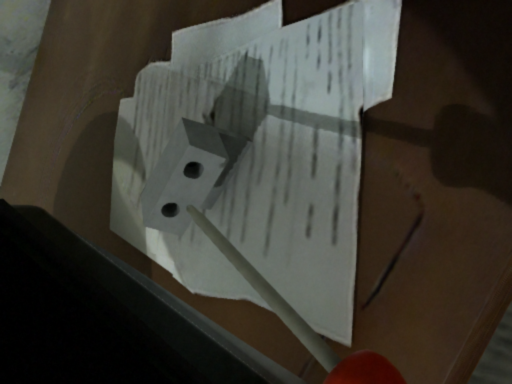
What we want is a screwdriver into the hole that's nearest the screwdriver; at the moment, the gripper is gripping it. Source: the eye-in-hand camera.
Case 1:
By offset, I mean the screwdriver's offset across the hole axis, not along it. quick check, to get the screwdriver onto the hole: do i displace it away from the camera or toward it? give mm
toward the camera, 3.6 mm
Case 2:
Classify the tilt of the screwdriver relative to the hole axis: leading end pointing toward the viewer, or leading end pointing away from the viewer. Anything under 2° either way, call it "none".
away
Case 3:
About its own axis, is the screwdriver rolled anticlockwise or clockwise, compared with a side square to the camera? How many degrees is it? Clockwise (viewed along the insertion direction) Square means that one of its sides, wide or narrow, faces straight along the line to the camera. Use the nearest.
Can't tell exactly from this view: somewhere between 15° clockwise and 15° anticlockwise. I'd look again from closer, or from another side.
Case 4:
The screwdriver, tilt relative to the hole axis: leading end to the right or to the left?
left
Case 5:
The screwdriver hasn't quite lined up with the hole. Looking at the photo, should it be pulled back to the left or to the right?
It should be pulled back to the right.
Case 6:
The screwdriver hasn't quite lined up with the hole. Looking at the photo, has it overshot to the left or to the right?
It has overshot to the left.
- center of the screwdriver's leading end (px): (187, 205)
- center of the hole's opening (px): (193, 170)
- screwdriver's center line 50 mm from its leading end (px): (233, 254)
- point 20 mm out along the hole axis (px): (199, 191)
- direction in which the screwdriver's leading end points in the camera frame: [-0.50, -0.39, 0.77]
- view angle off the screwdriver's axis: 35°
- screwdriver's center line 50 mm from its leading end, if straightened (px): (204, 276)
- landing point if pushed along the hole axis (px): (181, 178)
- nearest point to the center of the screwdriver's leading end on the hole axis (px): (201, 196)
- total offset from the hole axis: 8.6 mm
